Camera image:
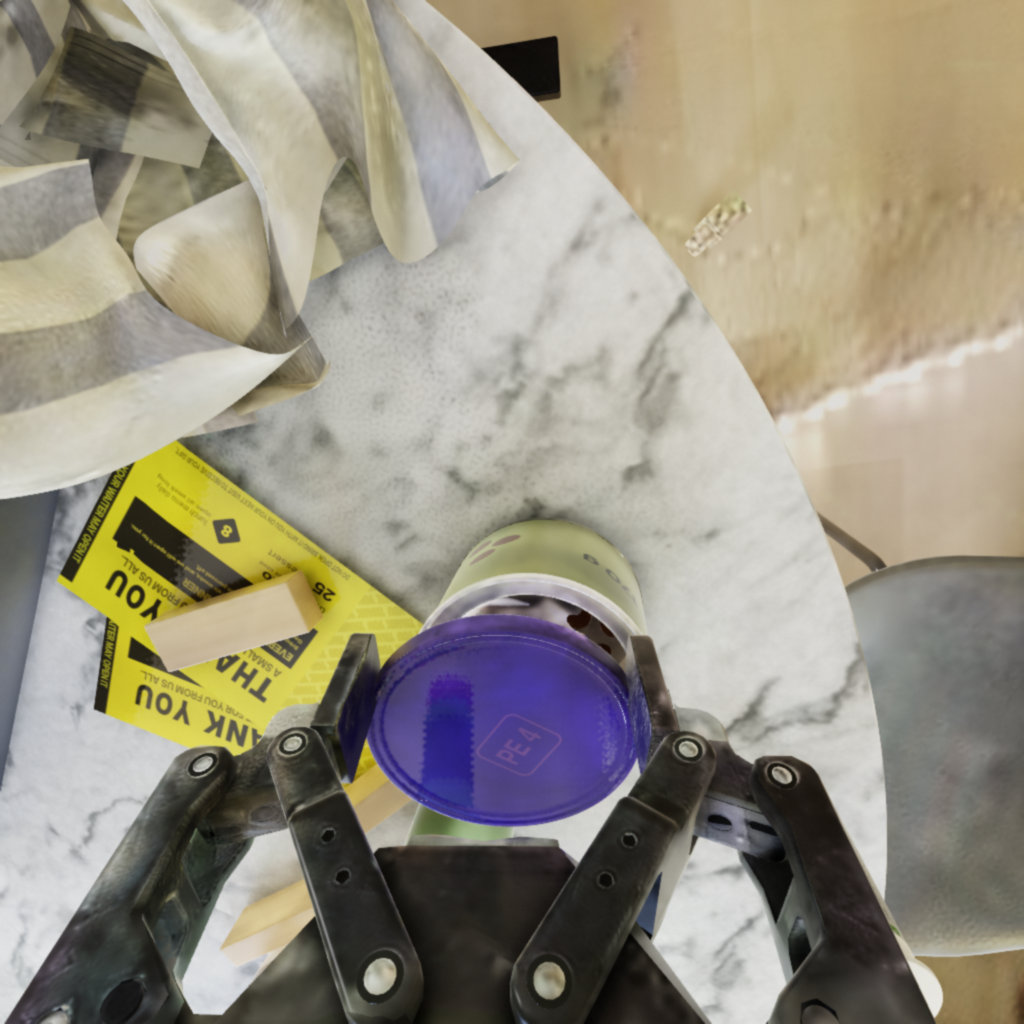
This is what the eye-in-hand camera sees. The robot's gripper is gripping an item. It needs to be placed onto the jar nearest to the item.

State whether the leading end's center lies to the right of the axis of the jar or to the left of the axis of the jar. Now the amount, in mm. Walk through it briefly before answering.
Leading end at [503, 721], jar at [530, 695]
Gap along the axis ≈ 9.2 mm
Pushed straight on, it lands at [507, 704]
Its miss has a component of 20.3 px to the left
Scale that way ≈ 2.98 px/mm
Offset = 20.3 / 2.98 = 6.8 mm
Answer: 6.8 mm left

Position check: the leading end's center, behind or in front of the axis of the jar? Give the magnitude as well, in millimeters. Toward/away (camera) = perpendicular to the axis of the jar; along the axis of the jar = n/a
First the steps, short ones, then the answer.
Leading end at [503, 721], jar at [530, 695]
Gap along the axis ≈ 9.2 mm
Pushed straight on, it lands at [507, 704]
Its miss has a component of 13.8 px away from the viewer
Scale that way ≈ 2.54 px/mm
Offset = 13.8 / 2.54 = 5.4 mm
Answer: 5.4 mm behind

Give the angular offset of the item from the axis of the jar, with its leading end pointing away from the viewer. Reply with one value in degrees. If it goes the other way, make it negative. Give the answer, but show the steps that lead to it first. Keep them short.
Leading end at [503, 721]
10 mm back along its center line: [501, 746]
If it were straight, that would be at [498, 741]
The difference has a component of 4.4 px away from the viewer
At about 2.7 px/mm, that's 4.4 / 2.7 = 1.6 mm
Its rear end leans asin(1.6 / 10) = 9° that way, so its leading end points toward the viewer
Answer: -9

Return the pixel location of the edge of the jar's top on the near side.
[554, 579]

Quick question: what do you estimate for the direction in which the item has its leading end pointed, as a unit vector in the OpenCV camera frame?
[0.04, -0.46, 0.89]

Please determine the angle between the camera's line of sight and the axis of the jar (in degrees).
35

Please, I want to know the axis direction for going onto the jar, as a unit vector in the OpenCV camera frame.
[0.13, -0.29, 0.95]
